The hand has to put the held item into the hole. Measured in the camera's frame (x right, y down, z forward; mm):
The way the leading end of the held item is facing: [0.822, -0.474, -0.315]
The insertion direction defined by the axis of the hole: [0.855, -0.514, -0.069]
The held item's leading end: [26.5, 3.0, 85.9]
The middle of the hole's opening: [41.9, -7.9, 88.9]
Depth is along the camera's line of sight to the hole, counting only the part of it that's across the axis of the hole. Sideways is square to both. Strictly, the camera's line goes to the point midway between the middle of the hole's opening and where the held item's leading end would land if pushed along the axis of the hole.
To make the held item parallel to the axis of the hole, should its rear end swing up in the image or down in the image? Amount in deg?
3.5° down
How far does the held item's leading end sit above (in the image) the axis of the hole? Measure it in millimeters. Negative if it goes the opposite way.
-2.2
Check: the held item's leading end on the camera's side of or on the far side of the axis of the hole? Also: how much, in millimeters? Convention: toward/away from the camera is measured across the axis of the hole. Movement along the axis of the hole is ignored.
4.1 mm to the camera's side
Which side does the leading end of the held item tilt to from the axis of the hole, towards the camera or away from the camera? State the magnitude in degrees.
14.0° towards
